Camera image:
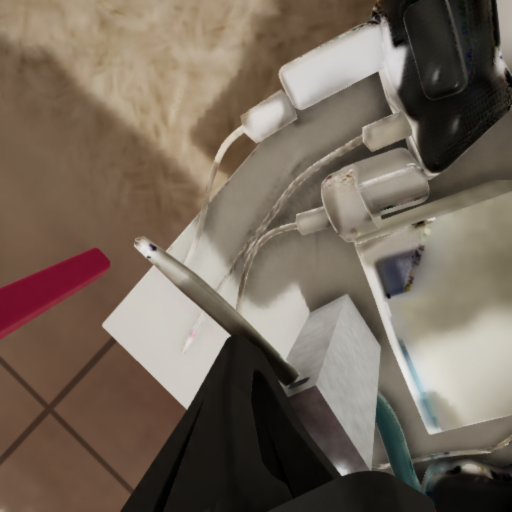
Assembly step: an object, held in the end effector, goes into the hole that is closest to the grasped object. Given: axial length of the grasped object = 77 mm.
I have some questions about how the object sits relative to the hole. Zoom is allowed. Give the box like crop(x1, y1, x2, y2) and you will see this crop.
crop(230, 320, 330, 420)
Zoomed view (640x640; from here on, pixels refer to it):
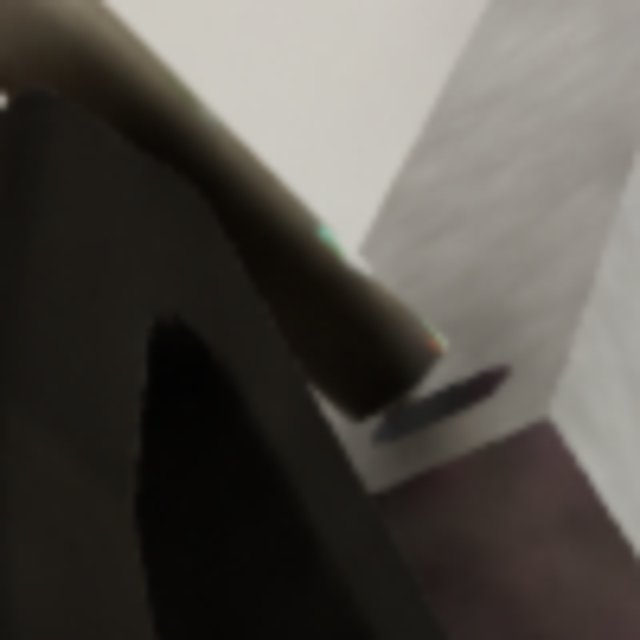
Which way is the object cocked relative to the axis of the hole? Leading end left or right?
Right
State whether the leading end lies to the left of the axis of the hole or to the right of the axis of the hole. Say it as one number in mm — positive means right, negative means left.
-1.0
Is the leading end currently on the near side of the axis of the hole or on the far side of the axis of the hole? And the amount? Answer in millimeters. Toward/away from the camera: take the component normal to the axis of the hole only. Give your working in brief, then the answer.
Leading end at [410, 393], hole at [440, 405]
Gap along the axis ≈ 0.1 mm
Pushed straight in, it lands at [411, 394]
Its miss has a component of 24.6 px to the far side
Scale that way ≈ 5.86 px/mm
Offset = 24.6 / 5.86 = 4.2 mm
Final answer: Far side, 4.2 mm
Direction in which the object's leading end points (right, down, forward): [0.73, 0.68, 0.05]
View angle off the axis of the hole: 71°
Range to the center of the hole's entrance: 16.1 cm
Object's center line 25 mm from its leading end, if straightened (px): [176, 26]
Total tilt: 15°
